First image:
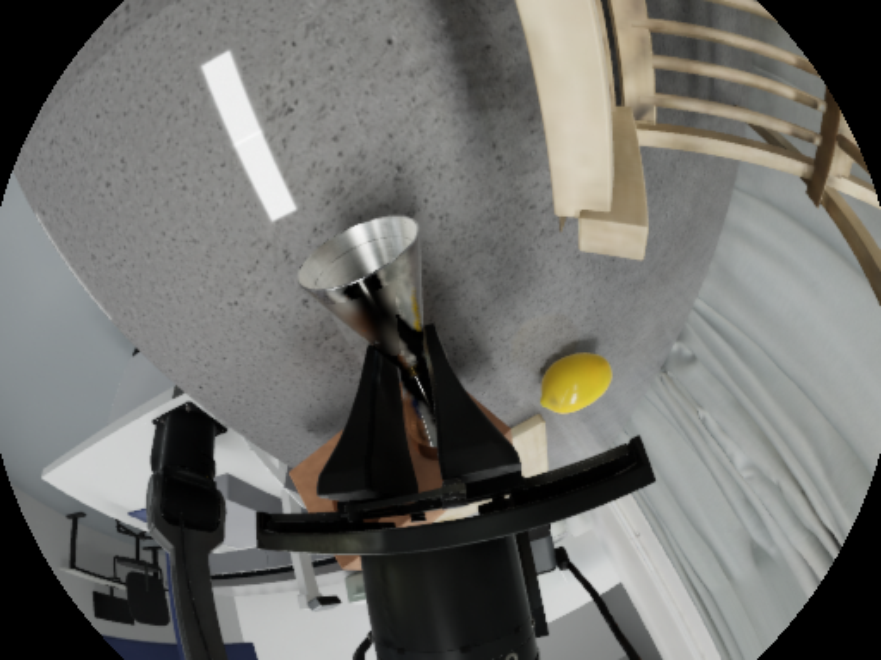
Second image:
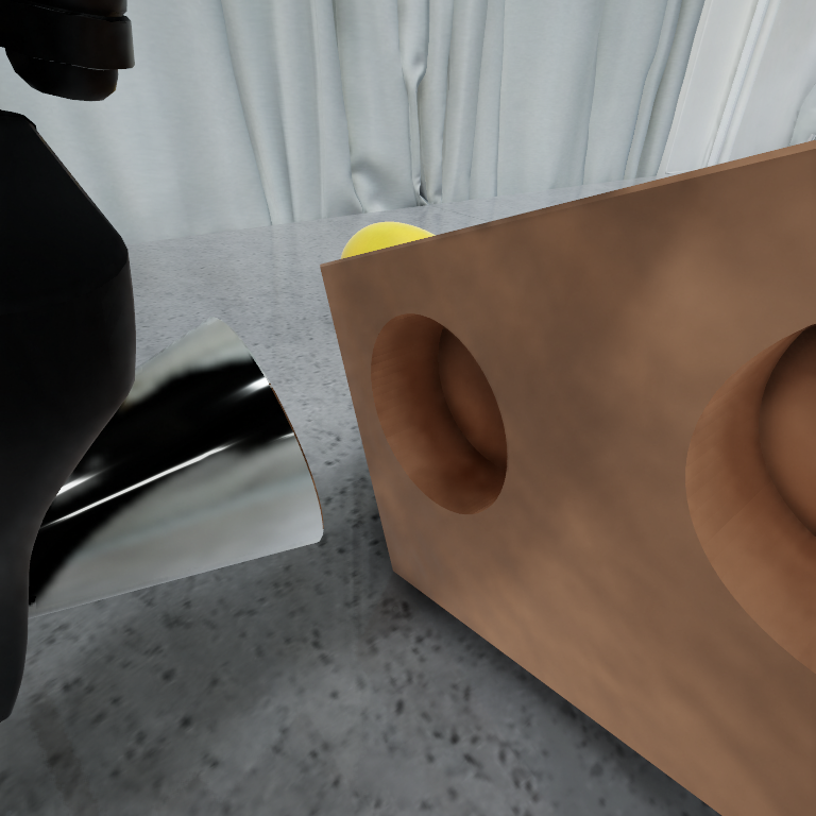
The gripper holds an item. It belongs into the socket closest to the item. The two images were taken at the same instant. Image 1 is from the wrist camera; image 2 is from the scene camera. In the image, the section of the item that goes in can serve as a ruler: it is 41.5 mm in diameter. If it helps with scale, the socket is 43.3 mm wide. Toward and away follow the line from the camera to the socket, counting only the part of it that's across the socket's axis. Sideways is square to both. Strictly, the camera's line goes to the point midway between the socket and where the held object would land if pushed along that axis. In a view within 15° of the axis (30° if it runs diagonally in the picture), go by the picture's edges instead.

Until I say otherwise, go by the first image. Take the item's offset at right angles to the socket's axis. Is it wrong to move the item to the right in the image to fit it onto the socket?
Yes

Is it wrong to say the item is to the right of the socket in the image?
No

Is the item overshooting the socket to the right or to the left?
right

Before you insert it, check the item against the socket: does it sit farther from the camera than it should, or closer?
Closer

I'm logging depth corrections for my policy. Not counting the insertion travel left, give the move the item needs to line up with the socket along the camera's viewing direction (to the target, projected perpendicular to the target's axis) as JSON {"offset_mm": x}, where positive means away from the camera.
{"offset_mm": 7}

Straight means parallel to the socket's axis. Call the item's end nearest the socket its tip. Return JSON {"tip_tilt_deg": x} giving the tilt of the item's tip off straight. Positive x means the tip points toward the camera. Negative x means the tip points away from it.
{"tip_tilt_deg": 5}
